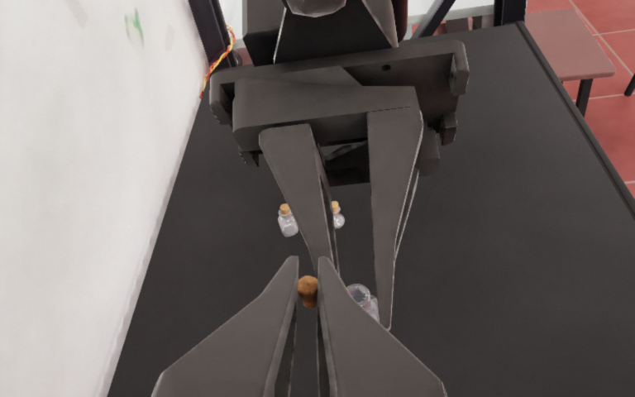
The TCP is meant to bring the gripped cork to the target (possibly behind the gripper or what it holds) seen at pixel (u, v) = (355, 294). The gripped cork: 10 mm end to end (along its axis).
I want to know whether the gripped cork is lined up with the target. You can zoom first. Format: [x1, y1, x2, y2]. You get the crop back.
[240, 230, 400, 390]
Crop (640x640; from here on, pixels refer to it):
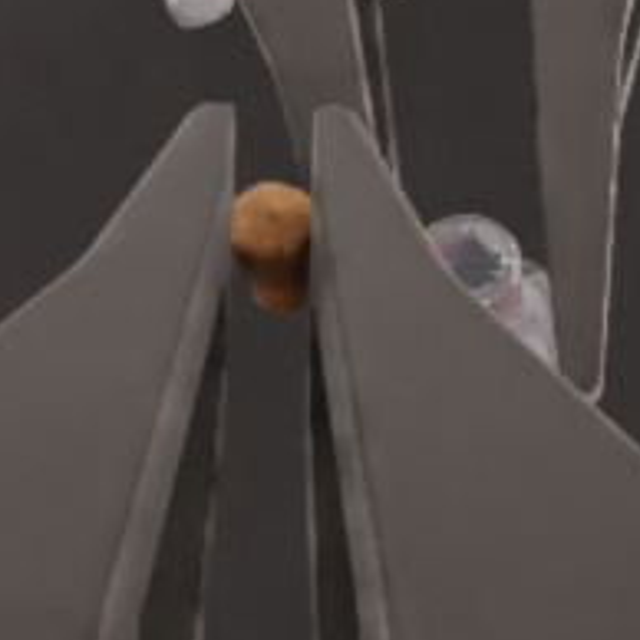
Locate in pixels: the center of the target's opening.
[462, 258]
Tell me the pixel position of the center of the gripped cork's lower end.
[287, 290]
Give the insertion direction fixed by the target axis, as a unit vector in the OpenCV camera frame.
[0.16, 0.72, 0.67]
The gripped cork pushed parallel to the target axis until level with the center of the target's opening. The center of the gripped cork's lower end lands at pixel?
[309, 368]
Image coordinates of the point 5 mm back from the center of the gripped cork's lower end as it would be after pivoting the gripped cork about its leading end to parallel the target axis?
[277, 254]
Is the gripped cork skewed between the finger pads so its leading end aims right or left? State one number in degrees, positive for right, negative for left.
10
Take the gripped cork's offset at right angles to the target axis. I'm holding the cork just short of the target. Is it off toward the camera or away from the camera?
It's off toward the camera.
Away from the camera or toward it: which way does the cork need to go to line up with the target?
away
